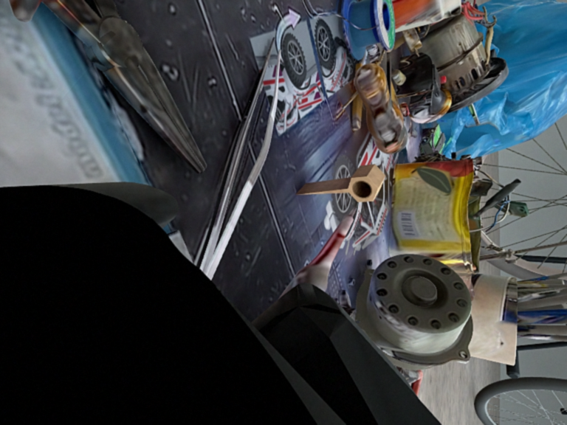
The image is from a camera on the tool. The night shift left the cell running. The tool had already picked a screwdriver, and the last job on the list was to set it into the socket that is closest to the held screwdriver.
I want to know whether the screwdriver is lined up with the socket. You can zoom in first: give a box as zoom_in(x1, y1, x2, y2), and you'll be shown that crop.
zoom_in(310, 150, 410, 250)
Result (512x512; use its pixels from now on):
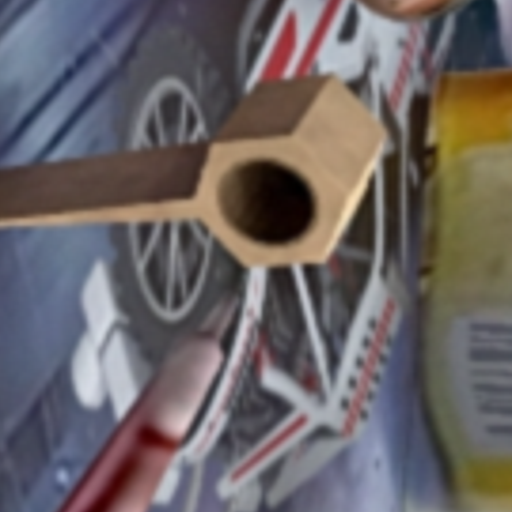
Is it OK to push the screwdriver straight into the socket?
Not yet. Shift the screwdriver 2 mm left and 2 mm away from the camera. Then push it straight in.
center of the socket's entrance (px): x=267, y=203
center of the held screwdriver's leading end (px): x=233, y=295
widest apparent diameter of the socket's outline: 94 px
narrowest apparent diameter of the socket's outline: 78 px
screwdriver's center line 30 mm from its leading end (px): x=133, y=463
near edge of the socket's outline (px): x=289, y=169
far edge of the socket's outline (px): x=246, y=236
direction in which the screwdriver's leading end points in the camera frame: [0.45, -0.52, 0.73]
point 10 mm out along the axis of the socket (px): x=239, y=246
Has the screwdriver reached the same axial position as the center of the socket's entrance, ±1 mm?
no
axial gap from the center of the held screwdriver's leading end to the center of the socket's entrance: 21 mm
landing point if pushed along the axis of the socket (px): x=292, y=200
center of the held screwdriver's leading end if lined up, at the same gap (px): x=206, y=297
